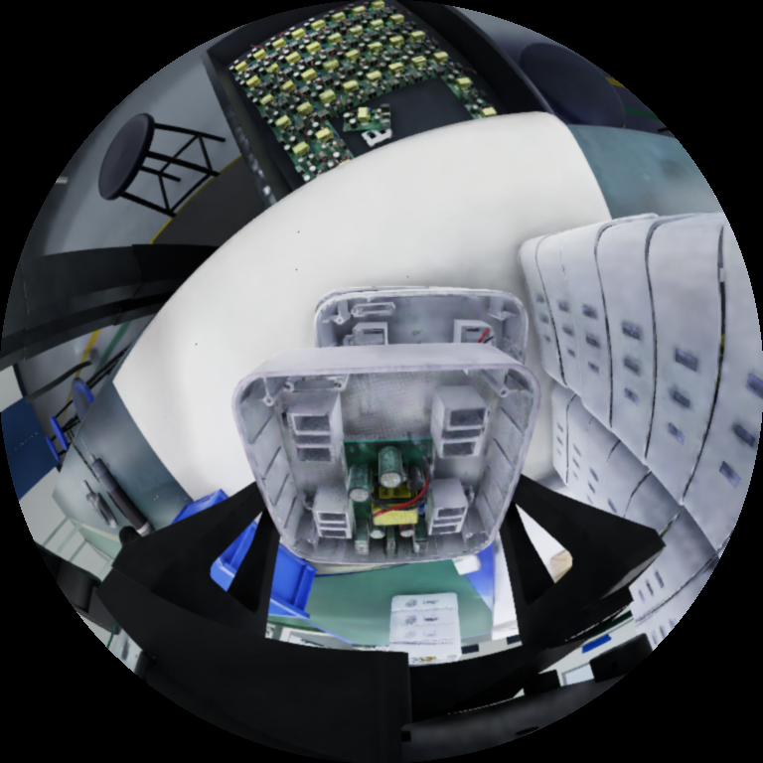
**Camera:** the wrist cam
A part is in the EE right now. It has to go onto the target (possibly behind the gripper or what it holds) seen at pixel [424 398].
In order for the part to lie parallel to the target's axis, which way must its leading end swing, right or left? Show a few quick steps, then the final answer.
Leading end at (388, 456)
20 mm back along its center line: (389, 491)
If it were straight, that would be at (384, 491)
The difference has a component of 4.8 px right
At about 2.85 px/mm, that's 4.8 / 2.85 = 1.7 mm
Its tail end leans asin(1.7 / 20) = 5° that way, so its leading end points left
=> right

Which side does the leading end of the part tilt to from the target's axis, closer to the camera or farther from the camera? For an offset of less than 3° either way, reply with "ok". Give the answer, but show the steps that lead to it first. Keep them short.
Leading end at (388, 456)
20 mm back along its center line: (389, 491)
If it were straight, that would be at (384, 491)
The difference has a component of 0.0 px farther from the camera
At about 1.94 px/mm, that's 0.0 / 1.94 = 0.0 mm
Its tail end leans asin(0.0 / 20) = 0° that way
=> ok

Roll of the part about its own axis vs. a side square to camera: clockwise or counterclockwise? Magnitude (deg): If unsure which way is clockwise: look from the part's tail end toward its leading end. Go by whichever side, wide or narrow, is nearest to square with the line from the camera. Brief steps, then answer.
Across its leading end, its midline runs from (280, 456) to (494, 448)
Square to the camera, that would run from (281, 457) to (494, 447)
So it's rolled about 1° clockwise
=> clockwise, 1°

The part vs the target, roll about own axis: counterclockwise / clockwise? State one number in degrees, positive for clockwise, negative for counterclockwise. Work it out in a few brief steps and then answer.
Across its leading end, its midline runs from (280, 456) to (494, 448)
Matched to the target, that would run from (281, 458) to (494, 446)
So it's rolled about 1° clockwise
=> 1

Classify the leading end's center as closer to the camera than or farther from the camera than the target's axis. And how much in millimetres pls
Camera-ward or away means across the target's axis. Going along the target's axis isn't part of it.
farther, 16.2 mm

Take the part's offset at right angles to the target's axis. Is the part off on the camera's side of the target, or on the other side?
the other side
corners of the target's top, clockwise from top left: (308, 297), (531, 292), (505, 471), (336, 476)
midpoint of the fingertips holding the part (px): (389, 481)
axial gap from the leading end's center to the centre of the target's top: 20.7 mm
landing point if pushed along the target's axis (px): (390, 429)
